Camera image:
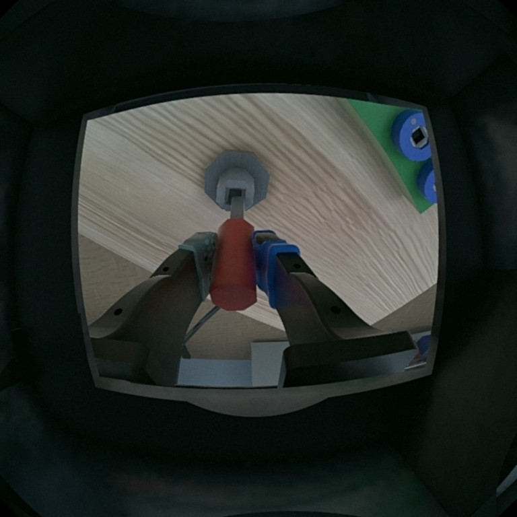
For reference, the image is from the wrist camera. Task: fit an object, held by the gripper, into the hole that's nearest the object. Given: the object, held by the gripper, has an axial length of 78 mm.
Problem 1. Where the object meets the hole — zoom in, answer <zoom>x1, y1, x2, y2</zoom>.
<zoom>180, 160, 280, 260</zoom>
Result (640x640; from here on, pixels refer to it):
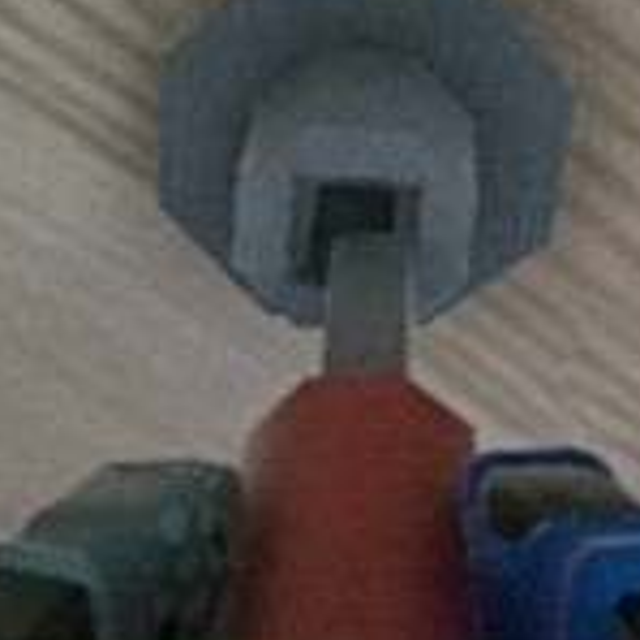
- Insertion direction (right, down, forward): [-0.03, -0.68, 0.73]
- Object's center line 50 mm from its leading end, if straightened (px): (353, 590)
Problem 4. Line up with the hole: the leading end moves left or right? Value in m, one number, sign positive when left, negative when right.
0.003
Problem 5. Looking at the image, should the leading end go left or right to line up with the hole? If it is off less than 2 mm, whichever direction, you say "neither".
Left
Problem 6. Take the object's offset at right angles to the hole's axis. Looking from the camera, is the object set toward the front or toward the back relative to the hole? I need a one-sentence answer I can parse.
It is set toward the back.
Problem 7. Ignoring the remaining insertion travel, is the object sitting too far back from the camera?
Yes.
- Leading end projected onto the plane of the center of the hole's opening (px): (376, 249)
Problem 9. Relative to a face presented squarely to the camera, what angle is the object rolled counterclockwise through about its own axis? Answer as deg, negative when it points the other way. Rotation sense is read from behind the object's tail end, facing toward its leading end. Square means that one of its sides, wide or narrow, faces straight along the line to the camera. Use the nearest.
7
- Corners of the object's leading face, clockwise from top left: (337, 229), (408, 226), (412, 287), (342, 291)
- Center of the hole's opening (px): (352, 234)
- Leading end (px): (375, 259)
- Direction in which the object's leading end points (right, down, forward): [-0.04, -0.69, 0.73]
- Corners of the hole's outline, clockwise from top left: (297, 177), (417, 187), (405, 290), (290, 280)
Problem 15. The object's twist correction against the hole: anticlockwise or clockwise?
The twist correction is clockwise.
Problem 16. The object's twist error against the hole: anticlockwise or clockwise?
The twist error is anticlockwise.
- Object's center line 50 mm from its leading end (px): (355, 592)
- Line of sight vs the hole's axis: 29°
